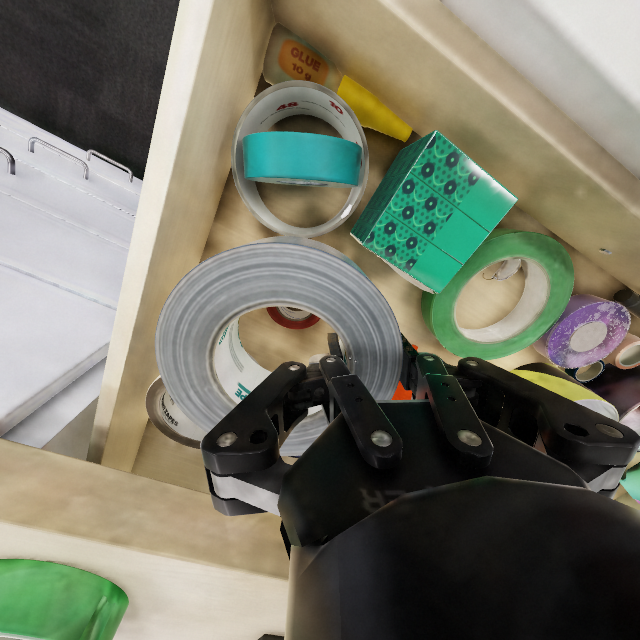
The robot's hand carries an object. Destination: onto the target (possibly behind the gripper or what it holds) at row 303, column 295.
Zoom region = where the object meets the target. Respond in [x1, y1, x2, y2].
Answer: [160, 190, 480, 510]
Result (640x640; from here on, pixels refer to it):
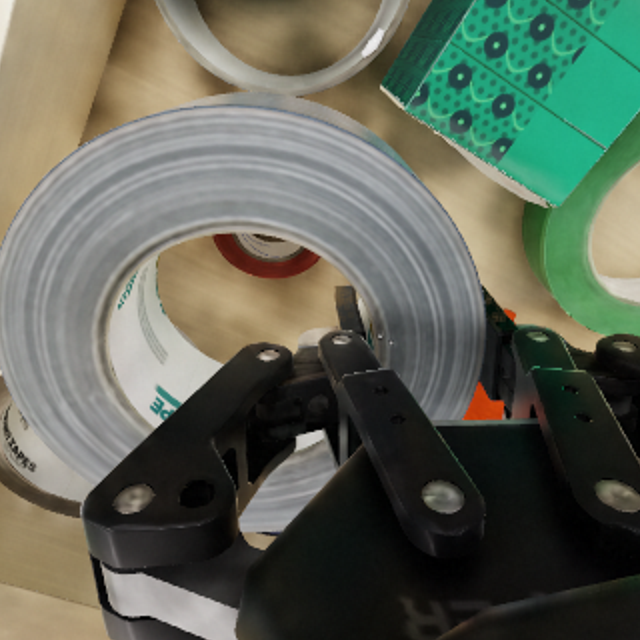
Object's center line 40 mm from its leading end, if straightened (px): (247, 350)
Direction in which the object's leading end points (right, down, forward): [-0.01, -0.38, 0.93]

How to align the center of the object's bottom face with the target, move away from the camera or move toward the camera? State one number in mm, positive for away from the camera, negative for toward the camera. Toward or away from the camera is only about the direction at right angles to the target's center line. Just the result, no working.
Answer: -8.6

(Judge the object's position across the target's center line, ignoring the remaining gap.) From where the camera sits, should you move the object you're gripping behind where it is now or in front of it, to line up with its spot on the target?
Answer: In front
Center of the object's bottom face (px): (259, 286)
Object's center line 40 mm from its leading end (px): (246, 342)
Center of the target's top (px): (271, 226)
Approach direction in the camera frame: [-0.01, -0.44, 0.90]

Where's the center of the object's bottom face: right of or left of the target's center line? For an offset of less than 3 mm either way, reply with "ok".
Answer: ok

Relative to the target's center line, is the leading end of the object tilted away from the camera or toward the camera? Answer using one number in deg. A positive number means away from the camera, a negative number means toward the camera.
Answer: 4
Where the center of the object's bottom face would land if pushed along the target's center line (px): (267, 244)
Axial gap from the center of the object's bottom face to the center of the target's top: 38.2 mm
